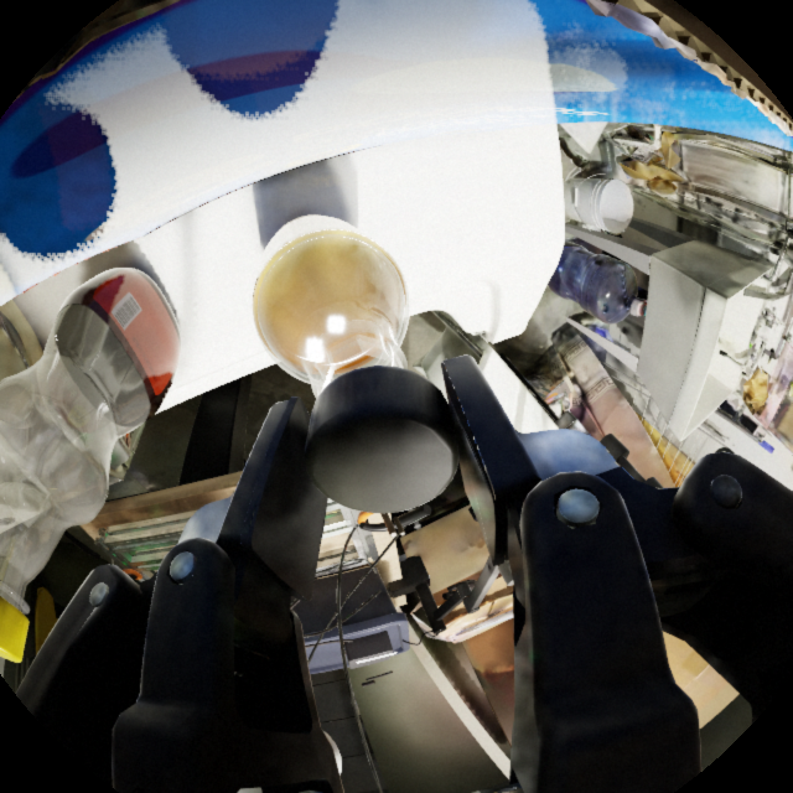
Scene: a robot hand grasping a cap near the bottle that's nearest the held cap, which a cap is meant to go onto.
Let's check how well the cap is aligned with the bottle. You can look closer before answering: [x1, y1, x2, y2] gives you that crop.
[270, 240, 530, 500]
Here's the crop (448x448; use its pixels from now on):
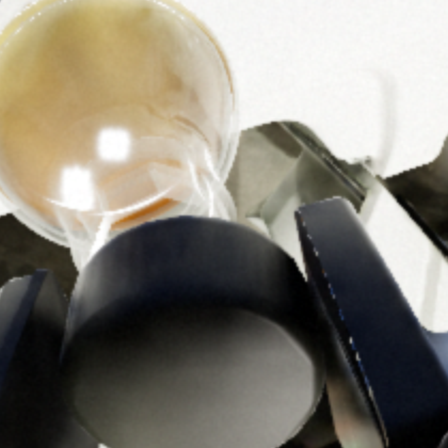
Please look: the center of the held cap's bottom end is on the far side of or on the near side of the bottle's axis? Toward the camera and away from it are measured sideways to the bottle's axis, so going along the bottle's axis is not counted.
near side
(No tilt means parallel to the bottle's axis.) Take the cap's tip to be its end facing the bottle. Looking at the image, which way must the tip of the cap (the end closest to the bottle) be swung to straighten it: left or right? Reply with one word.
left
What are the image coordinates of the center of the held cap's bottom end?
[191, 319]
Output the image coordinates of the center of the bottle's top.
[164, 262]
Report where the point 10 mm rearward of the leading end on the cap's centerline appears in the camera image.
[192, 377]
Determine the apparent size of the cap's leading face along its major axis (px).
240 px
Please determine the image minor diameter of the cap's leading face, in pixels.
185 px
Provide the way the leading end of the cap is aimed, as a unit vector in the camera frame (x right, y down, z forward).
[-0.04, -0.58, 0.81]
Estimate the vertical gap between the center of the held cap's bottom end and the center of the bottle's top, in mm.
17.1 mm
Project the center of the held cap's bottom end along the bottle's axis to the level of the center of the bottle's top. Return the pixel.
[160, 246]
